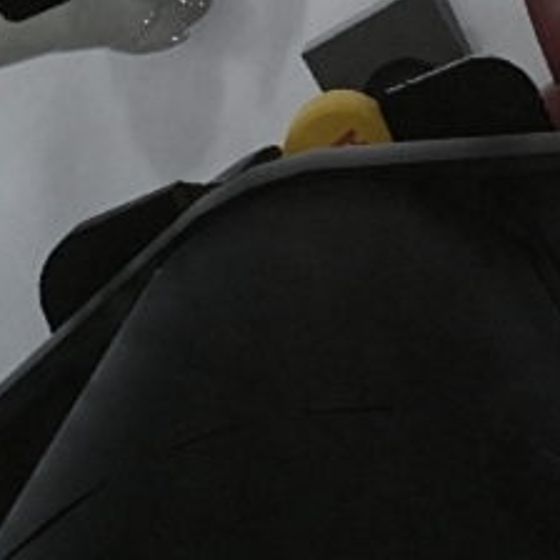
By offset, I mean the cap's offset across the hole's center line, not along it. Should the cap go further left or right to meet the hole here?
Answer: right

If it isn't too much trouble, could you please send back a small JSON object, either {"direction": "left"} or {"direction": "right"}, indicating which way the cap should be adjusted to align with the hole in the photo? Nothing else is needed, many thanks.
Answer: {"direction": "right"}
